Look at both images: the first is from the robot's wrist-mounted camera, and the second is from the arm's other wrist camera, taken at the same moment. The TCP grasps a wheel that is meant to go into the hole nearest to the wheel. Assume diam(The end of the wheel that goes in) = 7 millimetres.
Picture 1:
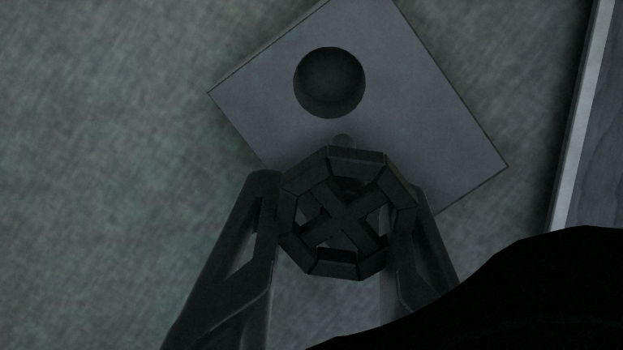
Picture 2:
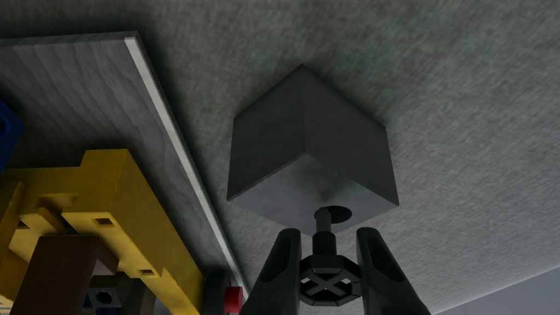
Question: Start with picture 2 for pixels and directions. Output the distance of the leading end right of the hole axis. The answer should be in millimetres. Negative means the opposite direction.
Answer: -3.1
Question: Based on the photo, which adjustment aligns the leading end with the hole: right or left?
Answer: Right
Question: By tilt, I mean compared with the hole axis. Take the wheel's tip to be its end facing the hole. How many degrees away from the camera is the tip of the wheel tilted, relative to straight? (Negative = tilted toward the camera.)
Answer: 11°
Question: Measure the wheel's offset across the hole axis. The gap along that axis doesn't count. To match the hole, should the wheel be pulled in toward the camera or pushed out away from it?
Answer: Pushed out
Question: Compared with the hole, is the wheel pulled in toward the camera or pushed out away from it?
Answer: Pulled in
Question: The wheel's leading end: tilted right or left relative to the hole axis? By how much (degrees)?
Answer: 1° right
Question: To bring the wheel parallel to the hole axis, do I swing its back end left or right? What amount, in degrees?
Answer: 1° right
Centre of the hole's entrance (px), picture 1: (329,83)
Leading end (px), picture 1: (342,139)
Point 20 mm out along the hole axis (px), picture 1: (328,104)
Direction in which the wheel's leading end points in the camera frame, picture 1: [0.03, -0.47, 0.88]
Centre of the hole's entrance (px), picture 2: (332,215)
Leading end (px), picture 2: (322,209)
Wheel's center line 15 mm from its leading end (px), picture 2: (324,248)
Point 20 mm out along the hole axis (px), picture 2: (337,272)
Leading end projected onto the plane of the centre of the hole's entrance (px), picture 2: (322,201)
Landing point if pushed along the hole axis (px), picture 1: (342,136)
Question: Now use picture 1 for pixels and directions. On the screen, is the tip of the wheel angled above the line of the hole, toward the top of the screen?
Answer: Yes
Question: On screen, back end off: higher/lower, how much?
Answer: Lower, 12°
